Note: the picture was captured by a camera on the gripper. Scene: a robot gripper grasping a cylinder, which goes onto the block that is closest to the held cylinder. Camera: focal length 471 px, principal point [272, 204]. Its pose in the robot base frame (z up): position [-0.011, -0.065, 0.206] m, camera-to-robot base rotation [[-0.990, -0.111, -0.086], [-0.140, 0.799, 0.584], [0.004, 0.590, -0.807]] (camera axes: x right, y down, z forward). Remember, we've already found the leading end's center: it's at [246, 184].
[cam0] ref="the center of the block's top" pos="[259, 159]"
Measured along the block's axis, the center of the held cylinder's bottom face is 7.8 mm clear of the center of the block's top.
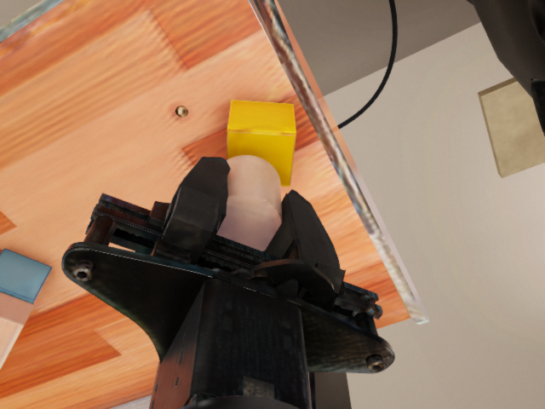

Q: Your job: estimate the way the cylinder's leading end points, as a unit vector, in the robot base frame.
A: [0.00, 0.03, -1.00]
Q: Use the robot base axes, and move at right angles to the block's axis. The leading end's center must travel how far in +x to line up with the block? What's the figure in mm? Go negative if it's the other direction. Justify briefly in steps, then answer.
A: Move right ≈ 5.1 mm, along [-1.00, -0.07, 0.00]
Move away from the camera ≈ -7.9 mm, along [-0.07, 1.00, 0.00]
x: 5.1 × -1.0 + -7.9 × -0.07 = -4.5 mm
Answer: -4.5
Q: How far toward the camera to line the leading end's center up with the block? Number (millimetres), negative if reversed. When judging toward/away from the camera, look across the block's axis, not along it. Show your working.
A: Leading end at [246, 184], block at [259, 159]
Gap along the axis ≈ 7.8 mm
Pushed straight on, it lands at [247, 174]
Its miss has a component of 15.3 px away from the camera
Scale that way ≈ 1.95 px/mm
Offset = 15.3 / 1.95 = 7.8 mm
Answer: 7.8
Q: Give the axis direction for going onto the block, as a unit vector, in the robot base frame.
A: [0.00, 0.00, -1.00]
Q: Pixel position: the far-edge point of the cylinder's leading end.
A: [245, 211]
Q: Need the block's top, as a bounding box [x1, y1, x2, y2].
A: [225, 128, 296, 188]
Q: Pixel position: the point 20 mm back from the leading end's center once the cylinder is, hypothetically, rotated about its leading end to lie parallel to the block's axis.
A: [244, 212]
